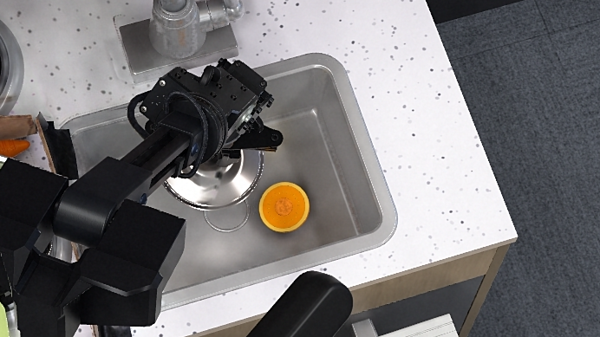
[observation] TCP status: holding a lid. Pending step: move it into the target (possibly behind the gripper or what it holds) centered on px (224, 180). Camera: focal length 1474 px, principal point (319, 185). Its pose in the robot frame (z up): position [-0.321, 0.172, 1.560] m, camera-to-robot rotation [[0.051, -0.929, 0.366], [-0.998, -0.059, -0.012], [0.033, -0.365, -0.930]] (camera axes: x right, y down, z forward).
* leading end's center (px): (209, 158)
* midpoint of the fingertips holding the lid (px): (208, 150)
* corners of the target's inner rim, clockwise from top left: (64, 134), (327, 61), (387, 227), (113, 308)
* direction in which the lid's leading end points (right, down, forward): [-0.15, 0.29, 0.94]
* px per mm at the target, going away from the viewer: 1.2
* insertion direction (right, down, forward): [-0.03, 0.37, 0.93]
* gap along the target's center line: 7.0 mm
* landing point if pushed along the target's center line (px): (209, 161)
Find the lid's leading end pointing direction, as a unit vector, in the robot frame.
[0.07, 0.13, -0.99]
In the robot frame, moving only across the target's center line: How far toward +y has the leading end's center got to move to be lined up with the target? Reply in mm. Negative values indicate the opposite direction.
-12.8
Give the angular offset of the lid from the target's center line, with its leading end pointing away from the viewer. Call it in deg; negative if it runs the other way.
5
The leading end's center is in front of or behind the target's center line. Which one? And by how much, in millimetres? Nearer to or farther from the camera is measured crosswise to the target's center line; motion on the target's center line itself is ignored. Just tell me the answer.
behind, 17.1 mm
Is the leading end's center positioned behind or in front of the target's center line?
behind
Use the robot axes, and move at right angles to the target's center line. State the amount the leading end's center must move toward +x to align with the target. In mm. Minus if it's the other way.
-15.3
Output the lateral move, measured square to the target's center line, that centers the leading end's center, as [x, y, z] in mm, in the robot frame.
[-15.3, -12.8, 0.0]
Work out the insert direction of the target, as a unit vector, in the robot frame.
[0.00, 0.00, -1.00]
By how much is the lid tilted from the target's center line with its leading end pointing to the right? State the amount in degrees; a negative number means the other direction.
-7
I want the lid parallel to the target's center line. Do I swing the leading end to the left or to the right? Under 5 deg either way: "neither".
right
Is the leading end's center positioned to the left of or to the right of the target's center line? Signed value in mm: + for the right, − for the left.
-10.3
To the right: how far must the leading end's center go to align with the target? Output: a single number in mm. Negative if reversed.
10.3
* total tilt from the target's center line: 8 deg
